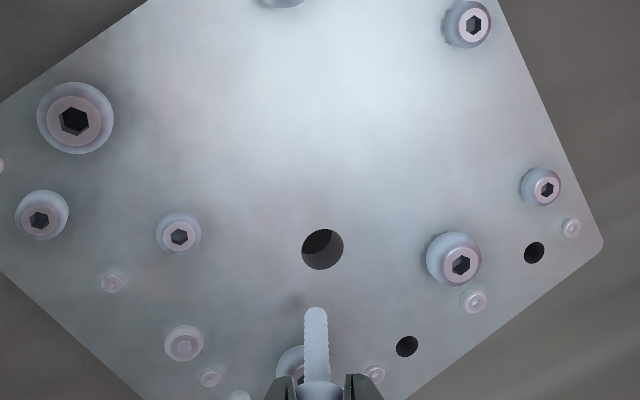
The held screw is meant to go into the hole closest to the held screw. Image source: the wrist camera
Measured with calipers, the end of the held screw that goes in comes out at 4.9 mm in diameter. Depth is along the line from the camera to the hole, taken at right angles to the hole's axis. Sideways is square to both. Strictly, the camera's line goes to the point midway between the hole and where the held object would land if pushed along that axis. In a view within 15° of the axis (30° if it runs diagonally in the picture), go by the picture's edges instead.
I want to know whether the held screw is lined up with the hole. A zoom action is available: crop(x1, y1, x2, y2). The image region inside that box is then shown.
crop(200, 160, 440, 400)
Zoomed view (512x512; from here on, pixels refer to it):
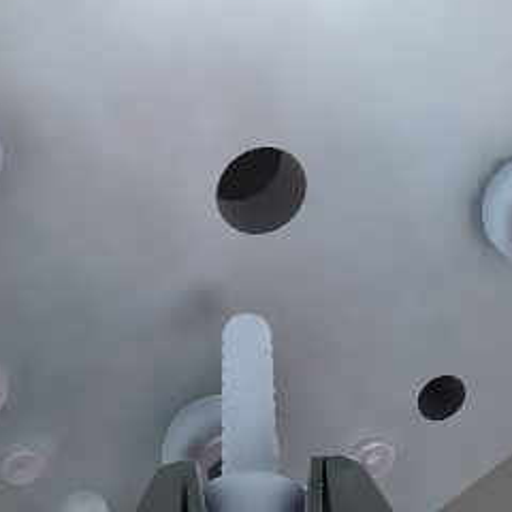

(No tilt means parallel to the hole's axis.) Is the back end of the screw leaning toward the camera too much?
No

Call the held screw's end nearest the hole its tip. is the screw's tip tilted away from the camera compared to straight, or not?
no

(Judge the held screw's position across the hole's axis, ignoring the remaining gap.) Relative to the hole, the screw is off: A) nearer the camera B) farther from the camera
B
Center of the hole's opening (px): (261, 191)
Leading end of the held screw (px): (246, 330)
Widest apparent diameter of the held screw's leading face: 49 px
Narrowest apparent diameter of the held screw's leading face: 38 px
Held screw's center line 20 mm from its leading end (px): (250, 485)
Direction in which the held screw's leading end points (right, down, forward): [-0.02, -0.48, 0.88]
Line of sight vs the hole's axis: 28.8 deg
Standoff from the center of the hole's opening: 8.9 mm
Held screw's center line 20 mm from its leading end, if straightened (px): (311, 447)
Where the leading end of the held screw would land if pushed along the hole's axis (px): (224, 289)
